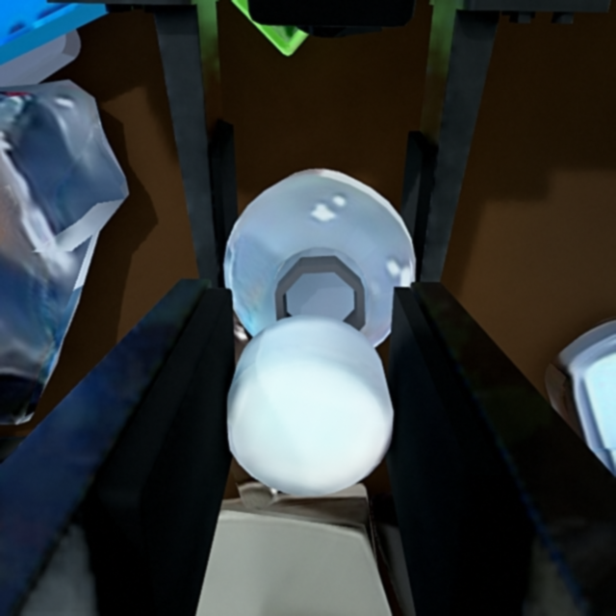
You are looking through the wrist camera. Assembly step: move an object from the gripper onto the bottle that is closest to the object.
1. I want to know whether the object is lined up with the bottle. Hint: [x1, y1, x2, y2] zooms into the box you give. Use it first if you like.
[140, 200, 470, 530]
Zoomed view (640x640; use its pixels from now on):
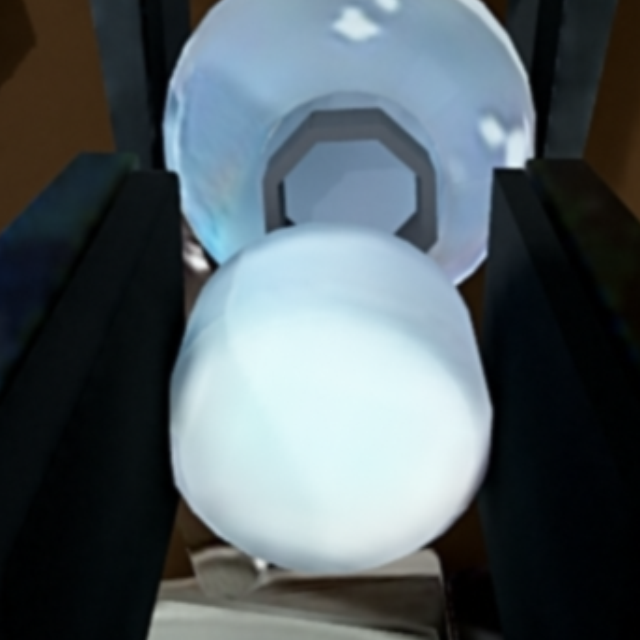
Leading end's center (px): (330, 357)
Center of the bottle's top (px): (350, 212)
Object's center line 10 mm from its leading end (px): (327, 427)
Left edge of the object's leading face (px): (185, 356)
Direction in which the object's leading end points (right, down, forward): [0.02, -0.34, 0.94]
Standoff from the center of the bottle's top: 20.5 mm
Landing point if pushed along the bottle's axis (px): (331, 270)
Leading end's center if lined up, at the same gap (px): (353, 286)
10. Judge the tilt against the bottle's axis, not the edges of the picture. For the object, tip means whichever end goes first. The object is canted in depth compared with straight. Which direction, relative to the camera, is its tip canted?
Toward the camera
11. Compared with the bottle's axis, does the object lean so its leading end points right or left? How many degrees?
1° right
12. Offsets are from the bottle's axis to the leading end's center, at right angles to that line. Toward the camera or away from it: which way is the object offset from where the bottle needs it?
Away
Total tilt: 5°
